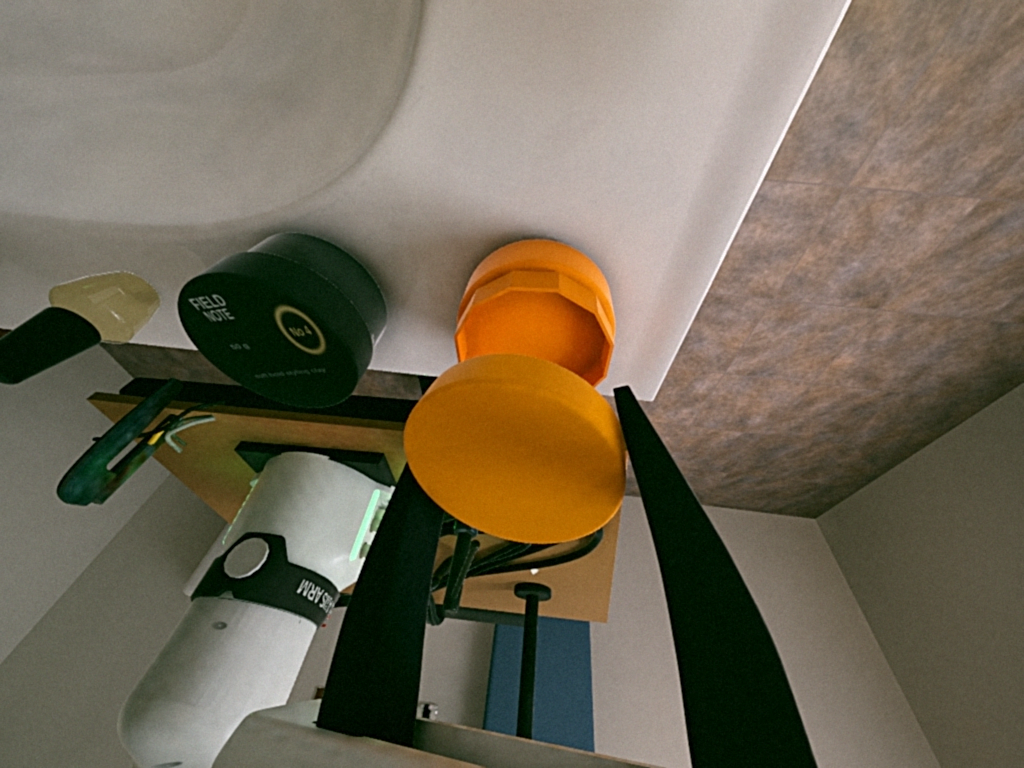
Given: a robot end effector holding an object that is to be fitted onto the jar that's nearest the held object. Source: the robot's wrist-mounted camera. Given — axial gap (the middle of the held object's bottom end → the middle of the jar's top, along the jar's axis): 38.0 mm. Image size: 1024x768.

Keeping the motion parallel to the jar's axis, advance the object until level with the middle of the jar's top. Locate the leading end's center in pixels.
(526, 370)

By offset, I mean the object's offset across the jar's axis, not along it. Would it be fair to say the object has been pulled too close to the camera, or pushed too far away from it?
pushed

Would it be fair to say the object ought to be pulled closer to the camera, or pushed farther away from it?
pulled

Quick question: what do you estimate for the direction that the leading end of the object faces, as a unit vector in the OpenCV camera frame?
[0.24, -0.55, 0.80]

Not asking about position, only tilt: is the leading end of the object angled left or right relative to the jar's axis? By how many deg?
right, 8.2 deg

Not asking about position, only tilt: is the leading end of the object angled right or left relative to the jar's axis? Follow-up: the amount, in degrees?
right, 8.2 deg

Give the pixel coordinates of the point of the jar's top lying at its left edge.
(453, 348)

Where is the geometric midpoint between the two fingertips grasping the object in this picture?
(521, 414)

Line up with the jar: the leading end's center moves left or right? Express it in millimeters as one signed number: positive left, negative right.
-2

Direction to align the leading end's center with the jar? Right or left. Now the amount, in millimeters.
right, 2 mm

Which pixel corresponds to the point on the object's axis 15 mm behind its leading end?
(508, 472)

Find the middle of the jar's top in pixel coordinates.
(531, 357)

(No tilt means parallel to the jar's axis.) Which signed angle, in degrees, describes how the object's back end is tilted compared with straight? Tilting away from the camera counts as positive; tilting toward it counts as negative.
-10.2°

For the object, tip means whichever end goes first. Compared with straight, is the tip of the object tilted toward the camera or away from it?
The tip is tilted 10.2° away from the camera.

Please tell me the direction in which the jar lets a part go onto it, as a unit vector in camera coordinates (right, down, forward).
[0.11, -0.70, 0.70]

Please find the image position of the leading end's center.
(518, 441)
